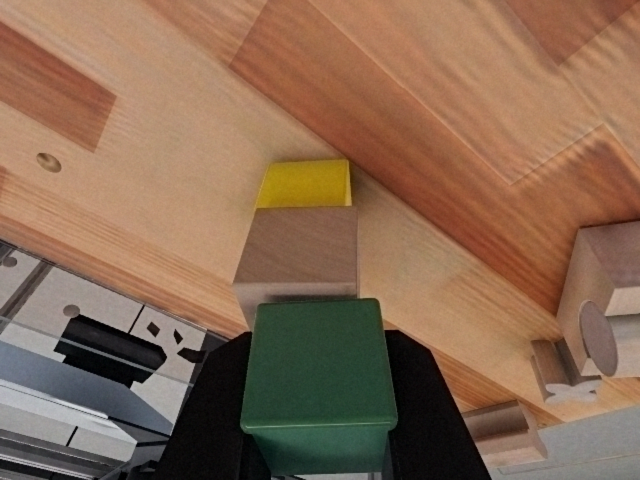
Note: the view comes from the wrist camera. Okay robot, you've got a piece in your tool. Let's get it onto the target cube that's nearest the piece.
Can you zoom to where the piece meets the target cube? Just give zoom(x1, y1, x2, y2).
zoom(140, 130, 490, 480)
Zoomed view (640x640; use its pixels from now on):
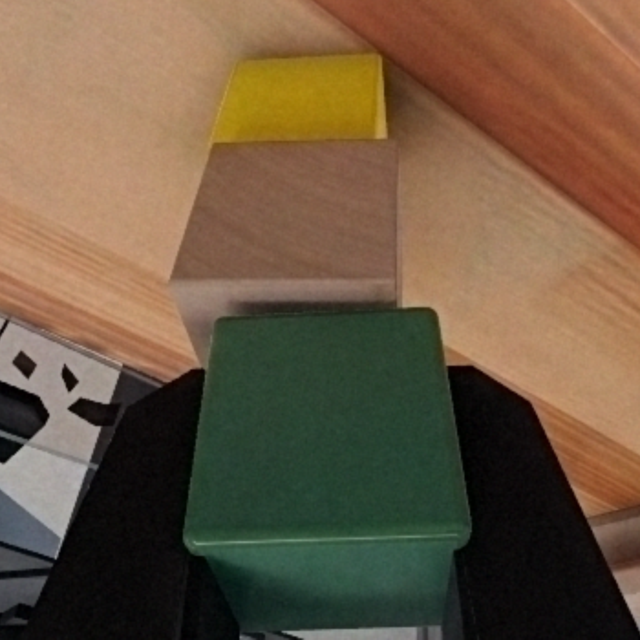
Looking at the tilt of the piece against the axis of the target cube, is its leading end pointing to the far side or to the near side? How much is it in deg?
2° to the far side
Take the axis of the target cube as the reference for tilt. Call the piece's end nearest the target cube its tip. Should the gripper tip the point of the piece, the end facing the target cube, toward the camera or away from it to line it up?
Toward the camera
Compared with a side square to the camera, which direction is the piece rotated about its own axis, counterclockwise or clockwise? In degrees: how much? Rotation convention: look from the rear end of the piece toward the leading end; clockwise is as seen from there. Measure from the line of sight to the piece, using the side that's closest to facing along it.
3° counterclockwise
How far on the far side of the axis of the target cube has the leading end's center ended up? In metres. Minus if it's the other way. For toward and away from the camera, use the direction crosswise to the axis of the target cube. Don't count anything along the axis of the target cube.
0.0018
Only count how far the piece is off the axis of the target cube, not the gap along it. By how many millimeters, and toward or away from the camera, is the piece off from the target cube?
1.8 mm away from the camera.
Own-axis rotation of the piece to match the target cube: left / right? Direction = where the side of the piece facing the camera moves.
Left
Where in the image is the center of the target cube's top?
(293, 350)
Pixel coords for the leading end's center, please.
(331, 371)
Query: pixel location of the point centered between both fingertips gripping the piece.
(331, 415)
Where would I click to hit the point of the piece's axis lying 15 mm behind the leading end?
(332, 475)
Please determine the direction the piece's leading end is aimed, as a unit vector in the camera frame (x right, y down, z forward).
[-0.01, -0.68, 0.73]
